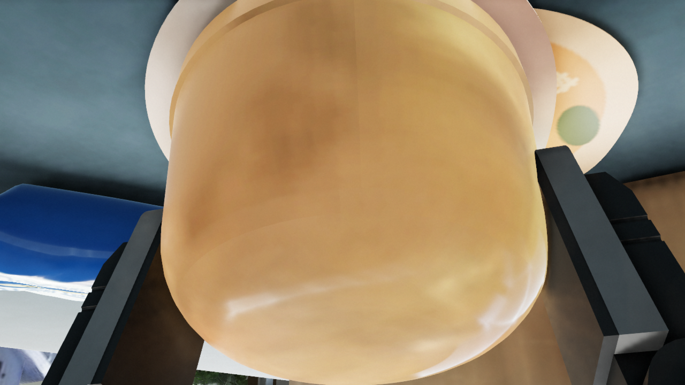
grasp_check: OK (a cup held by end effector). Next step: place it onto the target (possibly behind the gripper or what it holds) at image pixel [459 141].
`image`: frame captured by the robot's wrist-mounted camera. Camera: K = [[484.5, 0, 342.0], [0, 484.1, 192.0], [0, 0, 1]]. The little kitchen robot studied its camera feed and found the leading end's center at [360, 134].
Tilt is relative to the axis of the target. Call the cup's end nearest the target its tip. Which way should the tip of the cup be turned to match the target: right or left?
Right
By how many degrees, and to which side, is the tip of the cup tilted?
2° to the left
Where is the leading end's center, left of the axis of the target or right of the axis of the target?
Left
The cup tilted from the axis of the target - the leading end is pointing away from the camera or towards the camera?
Away
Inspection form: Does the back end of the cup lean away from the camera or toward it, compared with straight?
The back end leans 11° toward the camera.
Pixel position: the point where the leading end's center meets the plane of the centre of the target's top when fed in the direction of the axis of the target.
[359, 102]
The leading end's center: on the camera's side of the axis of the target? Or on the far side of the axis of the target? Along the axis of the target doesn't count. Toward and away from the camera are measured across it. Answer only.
Camera's side
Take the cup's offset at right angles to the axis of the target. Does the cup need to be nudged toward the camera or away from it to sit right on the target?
Away from it
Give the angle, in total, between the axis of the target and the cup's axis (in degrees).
11 degrees
